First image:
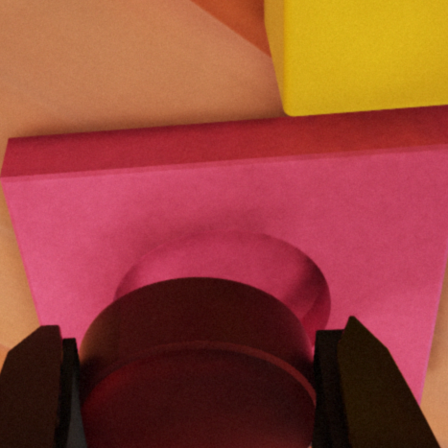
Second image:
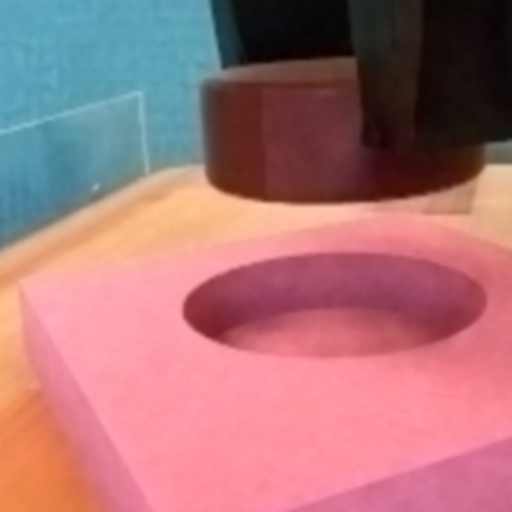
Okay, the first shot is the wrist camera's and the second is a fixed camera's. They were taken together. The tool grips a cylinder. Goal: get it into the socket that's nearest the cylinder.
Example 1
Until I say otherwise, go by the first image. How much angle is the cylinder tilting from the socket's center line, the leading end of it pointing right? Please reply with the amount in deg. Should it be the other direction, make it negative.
1
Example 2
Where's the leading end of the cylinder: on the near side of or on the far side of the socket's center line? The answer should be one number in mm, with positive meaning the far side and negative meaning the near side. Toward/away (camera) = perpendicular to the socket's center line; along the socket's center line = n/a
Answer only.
-5.7
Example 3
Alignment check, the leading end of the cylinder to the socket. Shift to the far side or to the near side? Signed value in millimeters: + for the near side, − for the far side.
-5.7
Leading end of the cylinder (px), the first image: (195, 357)
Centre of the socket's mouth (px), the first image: (221, 314)
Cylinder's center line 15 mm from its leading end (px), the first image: (197, 423)
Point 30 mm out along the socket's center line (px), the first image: (232, 434)
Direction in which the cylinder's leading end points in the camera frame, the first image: [-0.03, -0.68, 0.73]
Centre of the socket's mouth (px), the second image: (333, 296)
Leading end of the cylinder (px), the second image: (344, 175)
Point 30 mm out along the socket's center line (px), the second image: (325, 92)
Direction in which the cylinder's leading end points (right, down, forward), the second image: [0.06, 0.99, 0.14]
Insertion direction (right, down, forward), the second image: [0.05, 0.99, 0.15]
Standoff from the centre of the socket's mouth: 16.3 mm
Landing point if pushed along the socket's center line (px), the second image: (348, 279)
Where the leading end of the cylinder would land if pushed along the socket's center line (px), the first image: (192, 296)
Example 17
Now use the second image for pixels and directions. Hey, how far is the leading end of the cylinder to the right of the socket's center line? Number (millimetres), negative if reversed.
2.4
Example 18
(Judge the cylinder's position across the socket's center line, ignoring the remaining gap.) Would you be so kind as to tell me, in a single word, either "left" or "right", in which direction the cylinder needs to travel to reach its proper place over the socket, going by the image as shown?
left
